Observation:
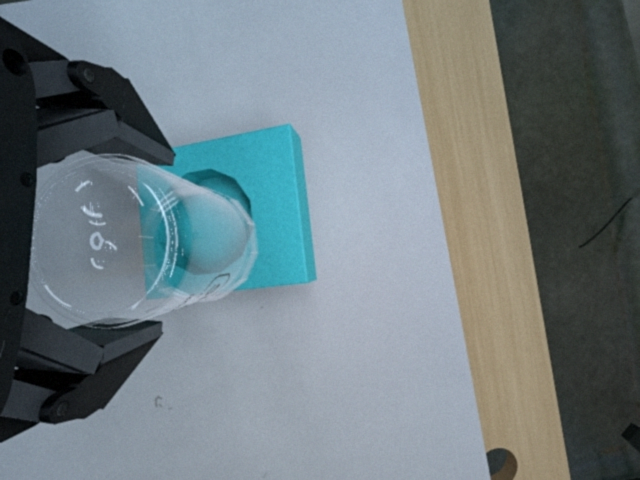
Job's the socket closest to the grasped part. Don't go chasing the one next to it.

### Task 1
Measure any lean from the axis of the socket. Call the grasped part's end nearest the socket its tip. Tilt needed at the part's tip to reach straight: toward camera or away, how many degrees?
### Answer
Toward, 8°
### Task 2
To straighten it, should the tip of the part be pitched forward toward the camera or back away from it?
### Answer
The tip should be pitched forward toward the camera.
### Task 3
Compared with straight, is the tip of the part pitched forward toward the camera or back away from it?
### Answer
The tip is pitched back away from the camera.
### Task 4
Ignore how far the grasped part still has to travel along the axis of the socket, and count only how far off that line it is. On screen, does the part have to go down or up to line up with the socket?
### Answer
Up
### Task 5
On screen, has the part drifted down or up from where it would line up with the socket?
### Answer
Down
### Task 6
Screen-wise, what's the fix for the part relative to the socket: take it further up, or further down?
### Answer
Take it further up on the screen.
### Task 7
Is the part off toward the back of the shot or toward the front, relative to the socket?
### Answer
Toward the front
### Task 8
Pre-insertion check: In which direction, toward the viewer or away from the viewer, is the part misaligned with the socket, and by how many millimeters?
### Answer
Toward the viewer, 7.1 mm
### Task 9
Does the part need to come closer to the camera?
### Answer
No.
